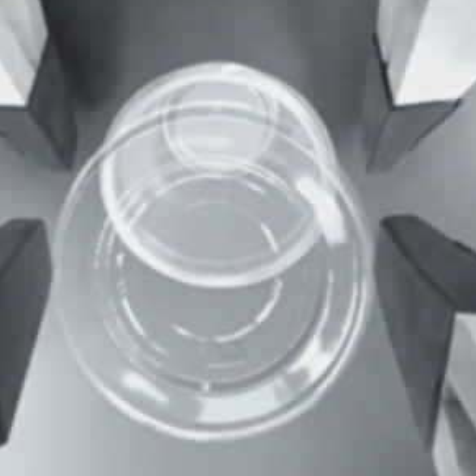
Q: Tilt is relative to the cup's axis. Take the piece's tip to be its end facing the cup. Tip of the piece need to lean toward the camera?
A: Yes
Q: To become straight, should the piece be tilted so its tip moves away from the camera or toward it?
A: It should be tilted so its tip moves toward the camera.
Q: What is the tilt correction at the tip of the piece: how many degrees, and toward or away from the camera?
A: 22° toward the camera
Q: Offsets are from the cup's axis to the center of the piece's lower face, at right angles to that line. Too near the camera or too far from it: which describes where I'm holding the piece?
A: Too near the camera.
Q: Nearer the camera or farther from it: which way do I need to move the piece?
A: Farther from it.
